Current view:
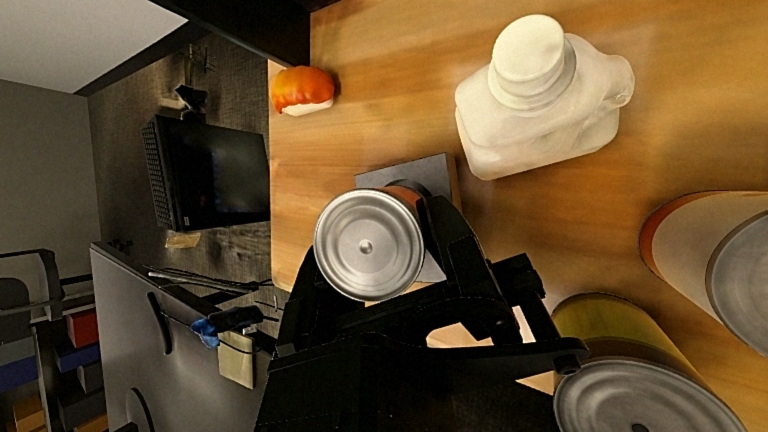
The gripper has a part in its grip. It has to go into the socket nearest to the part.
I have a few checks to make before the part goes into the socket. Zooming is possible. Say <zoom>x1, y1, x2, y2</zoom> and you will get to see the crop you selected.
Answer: <zoom>270, 60, 510, 300</zoom>
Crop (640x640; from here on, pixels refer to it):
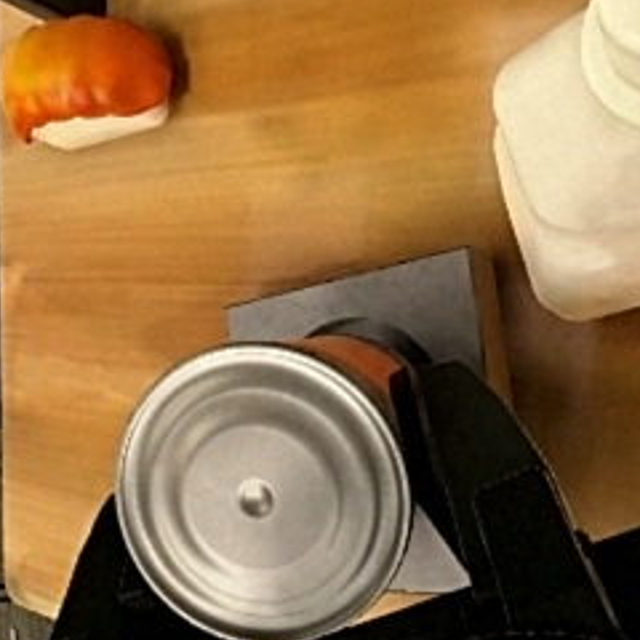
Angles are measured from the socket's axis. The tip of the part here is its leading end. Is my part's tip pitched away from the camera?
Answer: Yes.
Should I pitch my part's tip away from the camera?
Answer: No.
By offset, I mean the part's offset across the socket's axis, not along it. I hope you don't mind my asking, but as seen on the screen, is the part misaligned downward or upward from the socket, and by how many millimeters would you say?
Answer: Downward, 2 mm
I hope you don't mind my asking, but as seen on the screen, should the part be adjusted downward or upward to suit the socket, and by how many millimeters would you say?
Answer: Upward, 2 mm
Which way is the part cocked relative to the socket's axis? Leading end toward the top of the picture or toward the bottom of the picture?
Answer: up
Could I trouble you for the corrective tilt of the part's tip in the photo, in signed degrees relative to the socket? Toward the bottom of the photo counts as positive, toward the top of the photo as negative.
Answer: +6°
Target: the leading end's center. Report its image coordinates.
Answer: [340, 431]
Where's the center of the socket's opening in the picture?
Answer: [354, 418]
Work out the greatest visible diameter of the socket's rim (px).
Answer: 200
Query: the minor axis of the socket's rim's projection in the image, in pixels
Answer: 177
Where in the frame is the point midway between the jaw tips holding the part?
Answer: [309, 472]
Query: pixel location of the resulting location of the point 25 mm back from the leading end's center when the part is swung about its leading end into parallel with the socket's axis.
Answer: [277, 444]
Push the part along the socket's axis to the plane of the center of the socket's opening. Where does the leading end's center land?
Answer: [359, 426]
